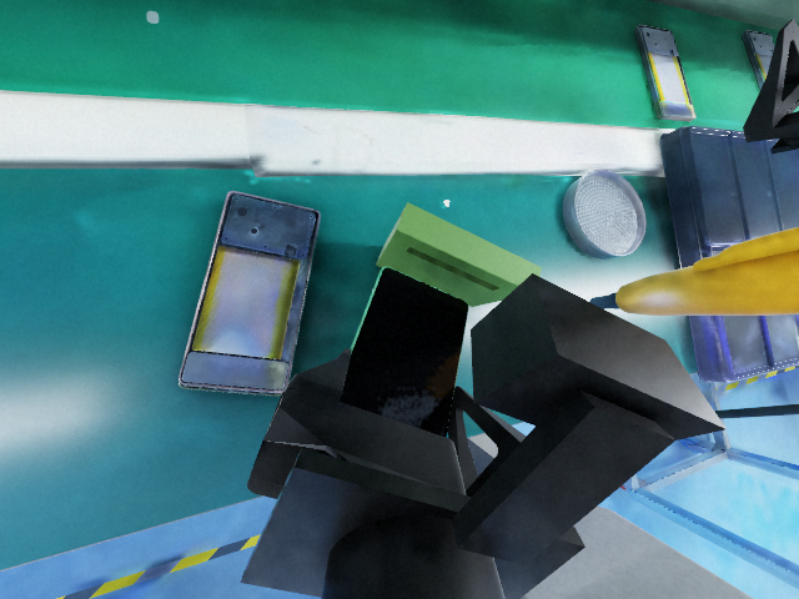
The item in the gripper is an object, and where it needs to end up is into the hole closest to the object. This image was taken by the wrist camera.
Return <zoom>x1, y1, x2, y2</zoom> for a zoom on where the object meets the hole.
<zoom>260, 160, 550, 450</zoom>
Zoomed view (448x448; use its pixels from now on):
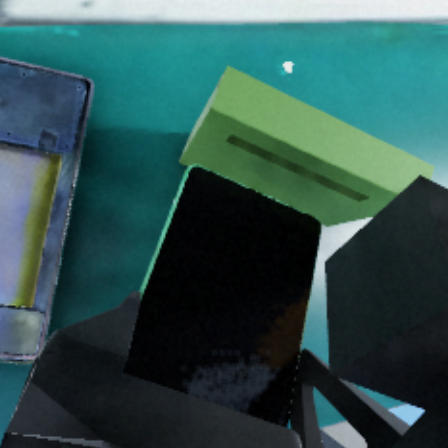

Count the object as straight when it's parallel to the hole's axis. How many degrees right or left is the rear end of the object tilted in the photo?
4° right.

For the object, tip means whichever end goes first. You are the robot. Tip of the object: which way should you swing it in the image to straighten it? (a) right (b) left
a

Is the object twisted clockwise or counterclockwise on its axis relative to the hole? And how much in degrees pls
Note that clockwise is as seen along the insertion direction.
1° clockwise

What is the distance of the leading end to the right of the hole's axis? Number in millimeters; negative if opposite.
-17.1

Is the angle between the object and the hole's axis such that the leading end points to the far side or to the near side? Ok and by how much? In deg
15° to the far side

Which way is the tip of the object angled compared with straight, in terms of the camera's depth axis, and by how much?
Away from the camera, 15°

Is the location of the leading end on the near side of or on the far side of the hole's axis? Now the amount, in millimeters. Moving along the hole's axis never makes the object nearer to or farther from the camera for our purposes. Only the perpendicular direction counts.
Can't tell exactly from this view: probably between 6.0 mm to the near side and 6.0 mm to the far side. A closer look or another angle would help.

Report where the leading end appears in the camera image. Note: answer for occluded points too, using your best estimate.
(256, 193)

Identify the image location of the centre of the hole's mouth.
(298, 169)

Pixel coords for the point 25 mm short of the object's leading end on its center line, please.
(245, 233)

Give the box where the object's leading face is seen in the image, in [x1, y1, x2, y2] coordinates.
[189, 161, 321, 223]

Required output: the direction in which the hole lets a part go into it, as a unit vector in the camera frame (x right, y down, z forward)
[0.34, -0.92, 0.21]

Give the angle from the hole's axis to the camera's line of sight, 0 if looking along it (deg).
68

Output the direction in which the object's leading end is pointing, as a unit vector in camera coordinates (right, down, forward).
[0.27, -0.85, 0.46]

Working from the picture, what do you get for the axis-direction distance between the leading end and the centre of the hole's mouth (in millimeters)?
19.2

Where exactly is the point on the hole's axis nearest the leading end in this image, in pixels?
(287, 202)

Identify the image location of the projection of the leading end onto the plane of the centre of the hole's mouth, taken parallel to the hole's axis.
(267, 162)

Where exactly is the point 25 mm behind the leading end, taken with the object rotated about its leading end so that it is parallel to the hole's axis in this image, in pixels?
(241, 236)
